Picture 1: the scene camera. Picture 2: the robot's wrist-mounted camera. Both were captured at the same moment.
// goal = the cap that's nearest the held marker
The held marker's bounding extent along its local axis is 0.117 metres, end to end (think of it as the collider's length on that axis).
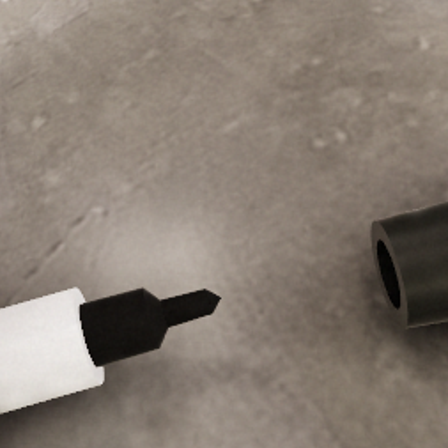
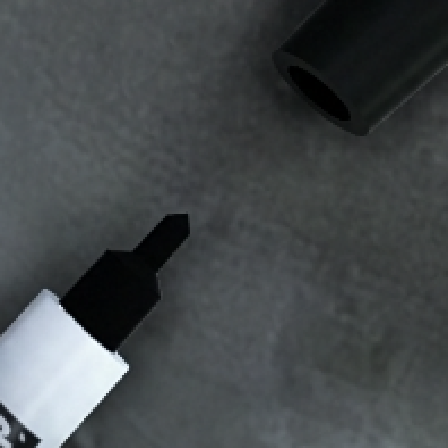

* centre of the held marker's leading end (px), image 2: x=188, y=213
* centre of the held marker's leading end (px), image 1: x=221, y=297
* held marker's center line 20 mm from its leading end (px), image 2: x=90, y=322
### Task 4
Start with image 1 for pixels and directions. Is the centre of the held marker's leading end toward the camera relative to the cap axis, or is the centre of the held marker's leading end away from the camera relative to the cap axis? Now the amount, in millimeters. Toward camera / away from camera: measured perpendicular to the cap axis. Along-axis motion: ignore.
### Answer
toward, 1 mm
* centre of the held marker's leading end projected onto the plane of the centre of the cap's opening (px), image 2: x=320, y=88
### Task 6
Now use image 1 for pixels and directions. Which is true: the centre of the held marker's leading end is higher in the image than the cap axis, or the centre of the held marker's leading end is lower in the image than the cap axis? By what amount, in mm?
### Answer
higher, 2 mm
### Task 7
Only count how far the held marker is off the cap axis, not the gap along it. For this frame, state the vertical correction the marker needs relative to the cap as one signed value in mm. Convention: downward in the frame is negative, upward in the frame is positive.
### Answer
-2 mm
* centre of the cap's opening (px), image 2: x=318, y=93
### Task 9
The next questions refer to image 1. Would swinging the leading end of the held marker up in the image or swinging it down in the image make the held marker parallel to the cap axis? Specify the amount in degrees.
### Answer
down, 3 degrees
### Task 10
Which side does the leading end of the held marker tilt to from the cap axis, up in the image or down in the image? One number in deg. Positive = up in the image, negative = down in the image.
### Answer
3
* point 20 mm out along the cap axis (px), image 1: x=255, y=303
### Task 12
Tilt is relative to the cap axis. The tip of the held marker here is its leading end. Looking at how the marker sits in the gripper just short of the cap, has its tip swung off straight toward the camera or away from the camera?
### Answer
Its tip has swung 3° away from the camera.
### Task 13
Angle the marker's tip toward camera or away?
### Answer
toward
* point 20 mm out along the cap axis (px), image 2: x=213, y=192
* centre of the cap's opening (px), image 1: x=388, y=274
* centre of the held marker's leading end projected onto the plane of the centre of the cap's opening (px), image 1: x=386, y=260
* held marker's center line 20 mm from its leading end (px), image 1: x=95, y=333
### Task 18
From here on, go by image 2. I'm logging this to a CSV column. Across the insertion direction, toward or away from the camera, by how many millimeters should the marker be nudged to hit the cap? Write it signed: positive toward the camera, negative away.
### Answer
-2
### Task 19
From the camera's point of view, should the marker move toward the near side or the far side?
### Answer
Toward the far side.
